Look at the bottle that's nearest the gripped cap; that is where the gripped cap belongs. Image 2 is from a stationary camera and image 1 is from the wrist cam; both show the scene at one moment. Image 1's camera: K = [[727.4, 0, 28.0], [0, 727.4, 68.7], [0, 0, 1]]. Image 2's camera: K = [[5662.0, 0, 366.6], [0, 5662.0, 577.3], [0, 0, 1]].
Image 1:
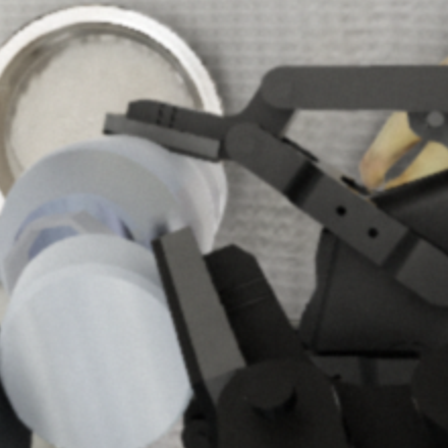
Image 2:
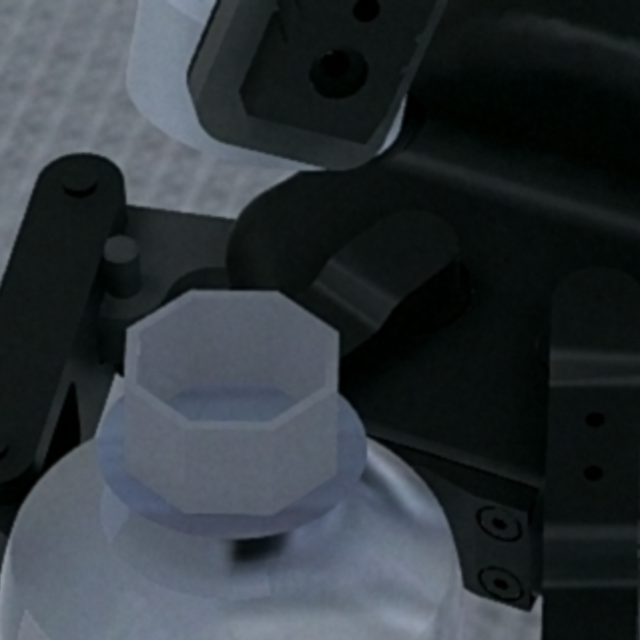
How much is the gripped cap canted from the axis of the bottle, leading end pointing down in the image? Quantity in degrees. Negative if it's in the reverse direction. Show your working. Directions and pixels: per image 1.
Leading end at (97, 320)
10 mm back along its center line: (95, 346)
If it were straight, that would be at (84, 338)
The difference has a component of 7.4 px down in the image
At about 6.23 px/mm, that's 7.4 / 6.23 = 1.2 mm
Its tail end leans asin(1.2 / 10) = 7° that way, so its leading end points up in the image
Answer: -7

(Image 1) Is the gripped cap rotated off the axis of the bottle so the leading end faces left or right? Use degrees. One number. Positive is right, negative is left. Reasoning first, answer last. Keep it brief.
Leading end at (97, 320)
10 mm back along its center line: (95, 346)
If it were straight, that would be at (84, 338)
The difference has a component of 10.9 px right
At about 6.03 px/mm, that's 10.9 / 6.03 = 1.8 mm
Its tail end leans asin(1.8 / 10) = 10° that way, so its leading end points left
Answer: -10

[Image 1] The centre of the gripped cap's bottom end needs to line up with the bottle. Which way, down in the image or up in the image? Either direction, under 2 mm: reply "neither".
neither

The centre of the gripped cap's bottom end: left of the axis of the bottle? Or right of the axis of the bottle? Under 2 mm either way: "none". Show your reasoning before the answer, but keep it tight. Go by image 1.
Leading end at (97, 320), bottle at (58, 277)
Gap along the axis ≈ 26.3 mm
Pushed straight on, it lands at (124, 284)
Its miss has a component of 66.0 px right
Scale that way ≈ 4.59 px/mm
Offset = 66.0 / 4.59 = 14.4 mm
Answer: Right
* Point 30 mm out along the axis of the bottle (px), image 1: (13, 316)
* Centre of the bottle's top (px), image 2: (232, 358)
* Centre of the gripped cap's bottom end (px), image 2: (263, 99)
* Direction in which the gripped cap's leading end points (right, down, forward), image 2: [-0.17, 0.82, 0.54]
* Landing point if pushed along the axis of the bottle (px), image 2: (262, 279)
